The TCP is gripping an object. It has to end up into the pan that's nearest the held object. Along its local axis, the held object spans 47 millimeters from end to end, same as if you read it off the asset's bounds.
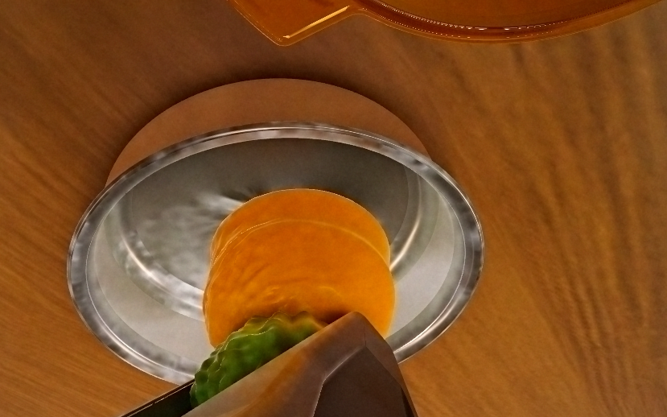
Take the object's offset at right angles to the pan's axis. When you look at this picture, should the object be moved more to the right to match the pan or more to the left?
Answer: left

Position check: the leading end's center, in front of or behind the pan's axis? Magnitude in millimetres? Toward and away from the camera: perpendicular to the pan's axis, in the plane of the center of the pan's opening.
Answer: in front, 16.8 mm

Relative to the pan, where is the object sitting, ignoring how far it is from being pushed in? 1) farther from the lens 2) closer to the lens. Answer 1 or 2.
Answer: 2

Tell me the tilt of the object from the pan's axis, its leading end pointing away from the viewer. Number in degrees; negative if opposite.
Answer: 5.5

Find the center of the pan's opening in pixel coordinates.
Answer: (278, 296)

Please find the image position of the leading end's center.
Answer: (298, 258)

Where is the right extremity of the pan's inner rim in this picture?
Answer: (470, 277)

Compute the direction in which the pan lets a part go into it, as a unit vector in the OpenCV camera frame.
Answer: [-0.06, -0.74, 0.67]

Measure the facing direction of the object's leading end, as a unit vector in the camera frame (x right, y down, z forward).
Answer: [0.03, -0.68, 0.74]

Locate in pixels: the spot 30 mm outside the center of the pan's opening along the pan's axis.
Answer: (287, 411)

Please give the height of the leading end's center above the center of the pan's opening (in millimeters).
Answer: 3.8 mm

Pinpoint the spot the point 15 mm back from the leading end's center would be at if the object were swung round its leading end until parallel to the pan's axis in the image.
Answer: (305, 315)

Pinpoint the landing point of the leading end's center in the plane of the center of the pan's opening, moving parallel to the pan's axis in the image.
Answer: (297, 245)

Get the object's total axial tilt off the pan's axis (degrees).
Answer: 7.2°

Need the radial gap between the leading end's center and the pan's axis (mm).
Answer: 17.6 mm
